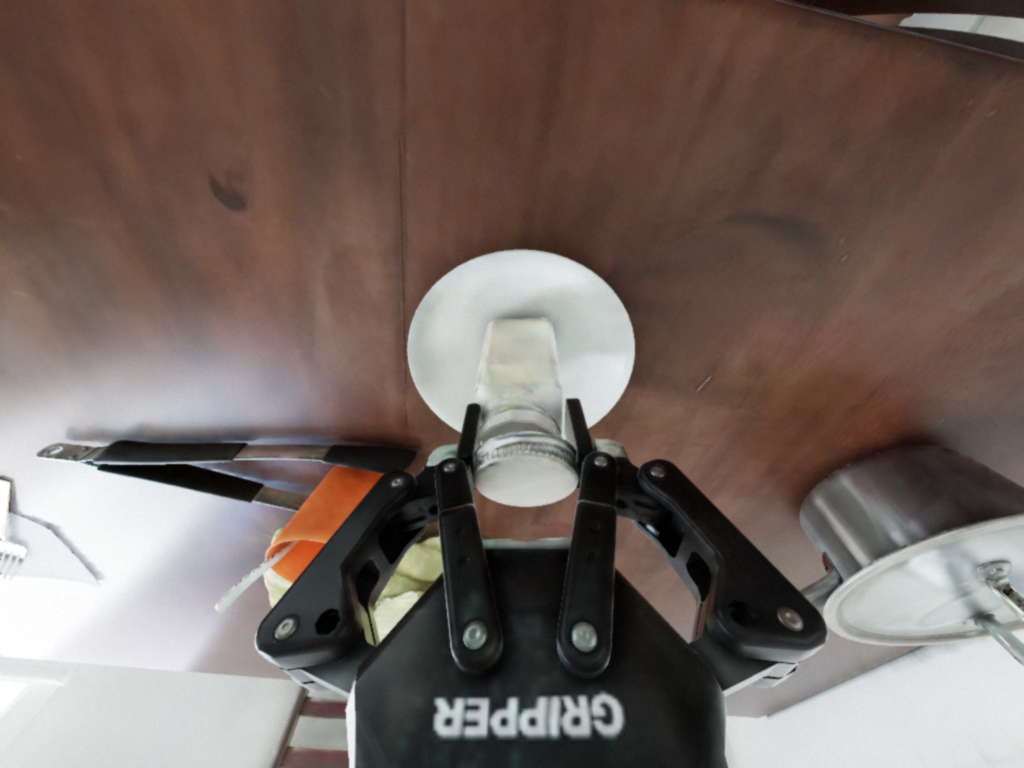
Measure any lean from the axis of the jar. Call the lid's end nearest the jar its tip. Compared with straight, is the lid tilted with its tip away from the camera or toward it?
It's tilted with its tip toward the camera.

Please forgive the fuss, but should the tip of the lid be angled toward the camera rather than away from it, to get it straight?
No

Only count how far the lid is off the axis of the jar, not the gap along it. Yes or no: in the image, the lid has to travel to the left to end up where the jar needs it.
Yes

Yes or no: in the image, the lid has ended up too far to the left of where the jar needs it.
No

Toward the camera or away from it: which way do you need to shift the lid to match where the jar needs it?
Away
